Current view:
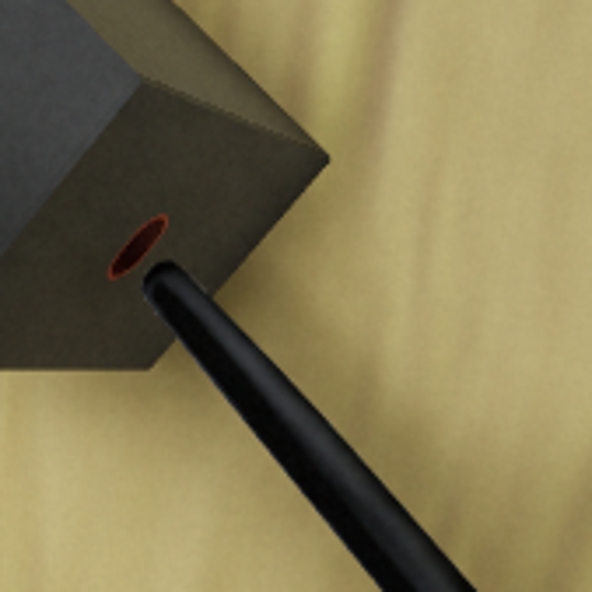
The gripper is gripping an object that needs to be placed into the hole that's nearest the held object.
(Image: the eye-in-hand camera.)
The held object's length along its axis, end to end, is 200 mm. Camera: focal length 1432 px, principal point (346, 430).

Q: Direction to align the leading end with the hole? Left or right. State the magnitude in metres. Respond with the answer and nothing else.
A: 0.001 m right

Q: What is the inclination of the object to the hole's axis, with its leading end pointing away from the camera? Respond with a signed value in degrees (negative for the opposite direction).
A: 1.0

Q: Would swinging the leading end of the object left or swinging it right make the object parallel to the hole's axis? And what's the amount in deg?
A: 3.3° left

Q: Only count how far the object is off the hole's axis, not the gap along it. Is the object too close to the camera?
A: Yes.

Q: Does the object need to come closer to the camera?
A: No.

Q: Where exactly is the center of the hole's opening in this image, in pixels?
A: (138, 247)

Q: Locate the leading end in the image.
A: (151, 269)

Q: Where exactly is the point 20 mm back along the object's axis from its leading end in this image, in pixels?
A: (288, 431)

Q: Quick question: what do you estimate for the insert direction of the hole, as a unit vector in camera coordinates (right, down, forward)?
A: [-0.68, -0.71, 0.20]

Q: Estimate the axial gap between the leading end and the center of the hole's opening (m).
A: 0.006

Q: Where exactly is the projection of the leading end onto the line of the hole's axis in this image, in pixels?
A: (176, 287)

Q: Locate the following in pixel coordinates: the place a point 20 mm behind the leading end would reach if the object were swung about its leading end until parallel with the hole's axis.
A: (298, 423)

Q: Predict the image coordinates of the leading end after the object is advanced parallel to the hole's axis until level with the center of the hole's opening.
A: (110, 226)
